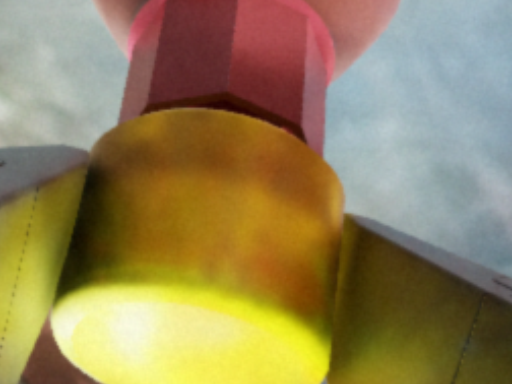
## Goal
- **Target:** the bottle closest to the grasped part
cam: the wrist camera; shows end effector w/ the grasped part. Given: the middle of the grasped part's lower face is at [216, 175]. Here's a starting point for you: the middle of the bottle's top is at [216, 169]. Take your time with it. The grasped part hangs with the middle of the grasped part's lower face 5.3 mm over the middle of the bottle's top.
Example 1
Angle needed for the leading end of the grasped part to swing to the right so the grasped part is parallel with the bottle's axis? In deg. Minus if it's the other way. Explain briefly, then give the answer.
Leading end at [216, 175]
20 mm back along its center line: [193, 311]
If it were straight, that would be at [201, 293]
The difference has a component of 6.2 px to the left
At about 8.23 px/mm, that's 6.2 / 8.23 = 0.8 mm
Its tail end leans asin(0.8 / 20) = 2° that way, so its leading end points to the right
So: -2
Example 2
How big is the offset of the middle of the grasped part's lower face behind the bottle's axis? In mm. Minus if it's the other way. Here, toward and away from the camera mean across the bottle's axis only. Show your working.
Leading end at [216, 175], bottle at [216, 169]
Gap along the axis ≈ 5.3 mm
Pushed straight on, it lands at [219, 147]
Its miss has a component of 22.1 px toward the viewer
Scale that way ≈ 5.26 px/mm
Offset = 22.1 / 5.26 = 4.2 mm
So: -4.2
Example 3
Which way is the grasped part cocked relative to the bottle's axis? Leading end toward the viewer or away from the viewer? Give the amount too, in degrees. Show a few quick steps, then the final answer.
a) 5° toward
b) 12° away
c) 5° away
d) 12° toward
Leading end at [216, 175]
20 mm back along its center line: [193, 311]
If it were straight, that would be at [201, 293]
The difference has a component of 22.5 px away from the viewer
At about 5.32 px/mm, that's 22.5 / 5.32 = 4.2 mm
Its tail end leans asin(4.2 / 20) = 12° that way, so its leading end points toward the viewer
So: d
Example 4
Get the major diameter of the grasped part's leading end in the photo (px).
252
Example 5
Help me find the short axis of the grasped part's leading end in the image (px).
134
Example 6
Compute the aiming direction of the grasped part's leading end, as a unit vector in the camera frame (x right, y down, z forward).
[0.19, -0.76, 0.62]
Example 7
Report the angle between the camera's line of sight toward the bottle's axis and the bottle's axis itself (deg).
45
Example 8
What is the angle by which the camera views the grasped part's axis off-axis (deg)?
58
